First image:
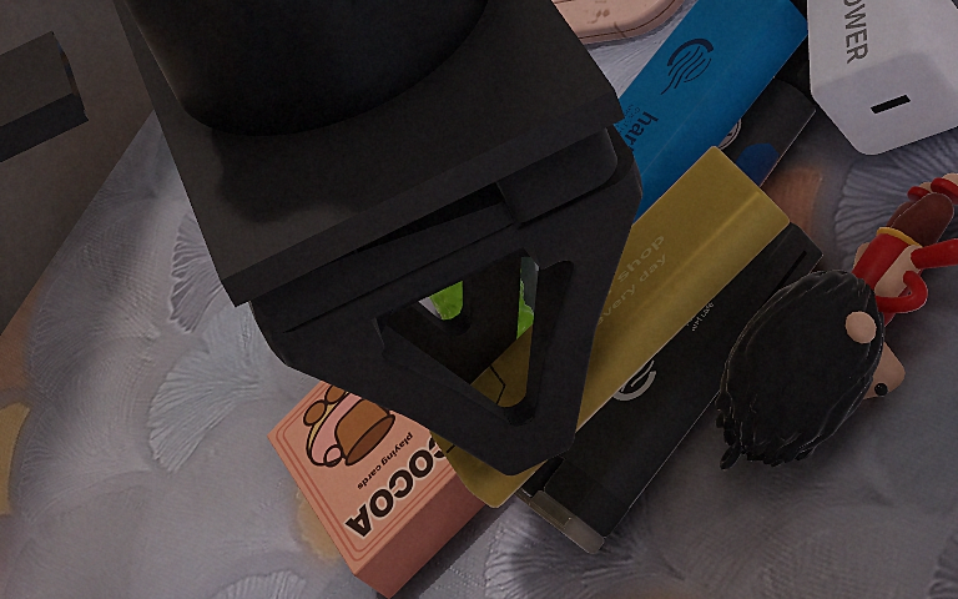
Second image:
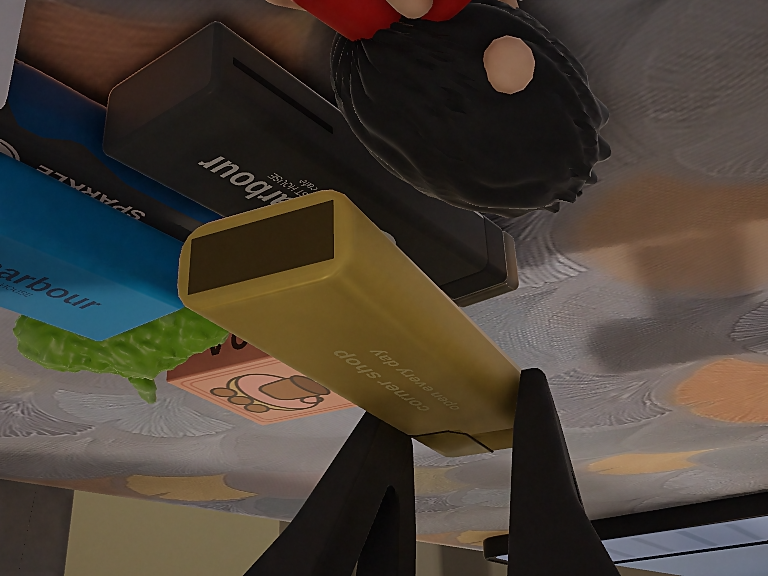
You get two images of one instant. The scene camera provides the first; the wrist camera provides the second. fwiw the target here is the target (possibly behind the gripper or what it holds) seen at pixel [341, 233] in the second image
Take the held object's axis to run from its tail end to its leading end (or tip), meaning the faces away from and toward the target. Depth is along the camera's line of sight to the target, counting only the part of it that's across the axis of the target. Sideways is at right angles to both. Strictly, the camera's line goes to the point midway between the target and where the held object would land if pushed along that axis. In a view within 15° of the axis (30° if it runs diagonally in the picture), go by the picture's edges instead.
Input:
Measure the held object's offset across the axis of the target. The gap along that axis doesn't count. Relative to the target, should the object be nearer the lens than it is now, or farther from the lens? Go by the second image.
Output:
Farther
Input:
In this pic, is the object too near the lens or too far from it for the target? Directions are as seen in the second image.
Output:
Too near
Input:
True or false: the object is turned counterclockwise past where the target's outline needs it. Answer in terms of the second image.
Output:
False
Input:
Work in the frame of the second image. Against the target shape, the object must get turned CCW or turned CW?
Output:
CCW
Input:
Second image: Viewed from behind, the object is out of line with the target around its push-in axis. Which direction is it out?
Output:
Clockwise
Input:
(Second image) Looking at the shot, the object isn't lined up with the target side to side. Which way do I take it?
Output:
Left
